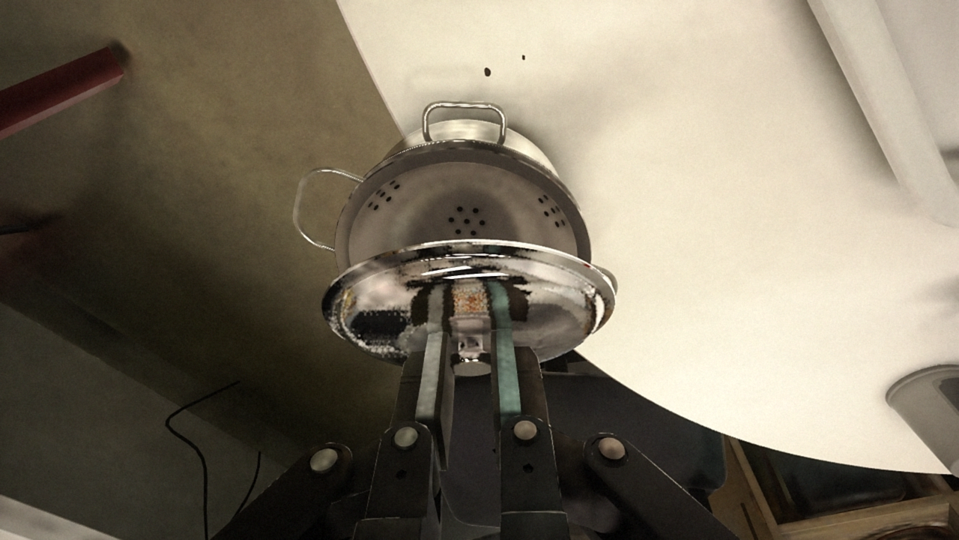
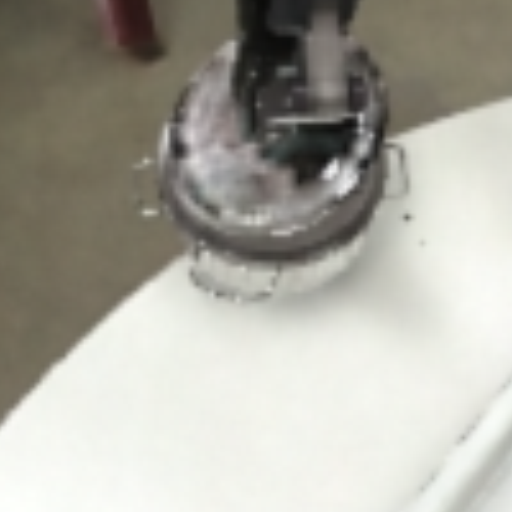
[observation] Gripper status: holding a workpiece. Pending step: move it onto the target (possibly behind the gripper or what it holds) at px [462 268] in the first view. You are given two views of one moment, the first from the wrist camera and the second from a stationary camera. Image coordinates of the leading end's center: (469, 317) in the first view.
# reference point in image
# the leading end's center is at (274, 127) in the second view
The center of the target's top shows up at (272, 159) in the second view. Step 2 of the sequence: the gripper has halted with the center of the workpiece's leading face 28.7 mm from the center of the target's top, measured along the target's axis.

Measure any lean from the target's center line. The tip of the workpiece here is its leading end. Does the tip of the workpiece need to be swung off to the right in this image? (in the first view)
Yes.

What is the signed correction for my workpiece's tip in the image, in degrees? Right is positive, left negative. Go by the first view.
5°

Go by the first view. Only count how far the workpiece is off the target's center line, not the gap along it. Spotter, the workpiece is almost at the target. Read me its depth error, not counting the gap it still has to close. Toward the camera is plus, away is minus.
+1.9 mm

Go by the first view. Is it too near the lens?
Yes

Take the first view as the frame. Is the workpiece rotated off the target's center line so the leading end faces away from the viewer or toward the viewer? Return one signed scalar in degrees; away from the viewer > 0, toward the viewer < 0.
-21
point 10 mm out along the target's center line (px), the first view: (461, 284)
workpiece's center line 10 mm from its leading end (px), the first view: (470, 344)
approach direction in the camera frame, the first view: [0.03, -0.63, 0.77]
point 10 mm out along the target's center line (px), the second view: (271, 146)
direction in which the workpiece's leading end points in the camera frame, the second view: [0.30, 0.30, 0.90]
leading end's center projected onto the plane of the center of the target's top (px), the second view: (276, 167)
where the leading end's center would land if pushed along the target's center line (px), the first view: (472, 265)

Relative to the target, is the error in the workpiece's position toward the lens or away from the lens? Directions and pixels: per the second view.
Toward the lens

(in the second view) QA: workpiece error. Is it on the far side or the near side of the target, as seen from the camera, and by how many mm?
Near side, 4.0 mm
